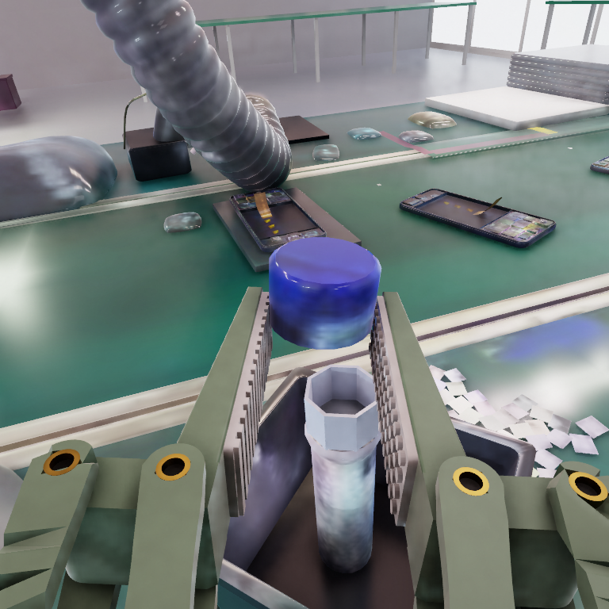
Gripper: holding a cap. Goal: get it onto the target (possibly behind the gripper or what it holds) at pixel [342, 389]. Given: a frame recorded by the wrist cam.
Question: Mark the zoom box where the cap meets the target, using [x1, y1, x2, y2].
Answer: [160, 200, 460, 500]
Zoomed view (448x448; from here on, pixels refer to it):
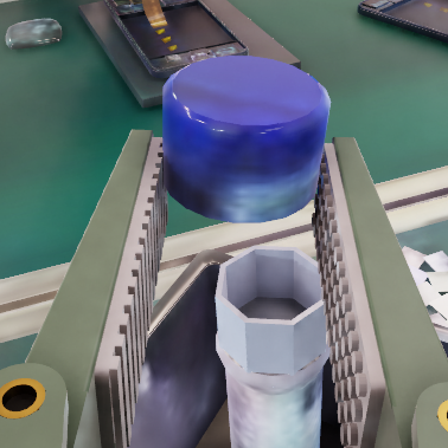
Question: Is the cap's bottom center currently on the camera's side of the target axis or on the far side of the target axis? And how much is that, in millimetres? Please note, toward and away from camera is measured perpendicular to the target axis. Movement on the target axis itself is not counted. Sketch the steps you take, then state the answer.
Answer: Bottom at (239,174), target at (272,282)
Gap along the axis ≈ 33.0 mm
Pushed straight on, it lands at (244,284)
Its miss has a component of 0.8 px towards the camera
Scale that way ≈ 2.87 px/mm
Offset = 0.8 / 2.87 = 0.3 mm
Answer: camera's side, 0.3 mm
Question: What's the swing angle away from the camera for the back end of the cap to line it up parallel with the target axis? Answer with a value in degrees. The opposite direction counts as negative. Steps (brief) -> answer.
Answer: Bottom at (239,174)
20 mm back along its center line: (246,94)
If it were straight, that would be at (236,95)
The difference has a component of 0.6 px away from the camera
At about 2.36 px/mm, that's 0.6 / 2.36 = 0.3 mm
Its back end leans asin(0.3 / 20) = 1° that way, so its bottom points towards the camera
Answer: -1
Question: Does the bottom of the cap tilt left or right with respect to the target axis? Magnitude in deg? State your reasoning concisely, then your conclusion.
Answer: Bottom at (239,174)
20 mm back along its center line: (246,94)
If it were straight, that would be at (236,95)
The difference has a component of 10.1 px right
At about 4.9 px/mm, that's 10.1 / 4.9 = 2.1 mm
Its back end leans asin(2.1 / 20) = 6° that way, so its bottom points left
Answer: left, 6 deg
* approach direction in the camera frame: [0.06, 0.83, 0.55]
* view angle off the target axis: 46 deg
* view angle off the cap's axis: 55 deg
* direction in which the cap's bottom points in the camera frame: [-0.05, 0.84, 0.55]
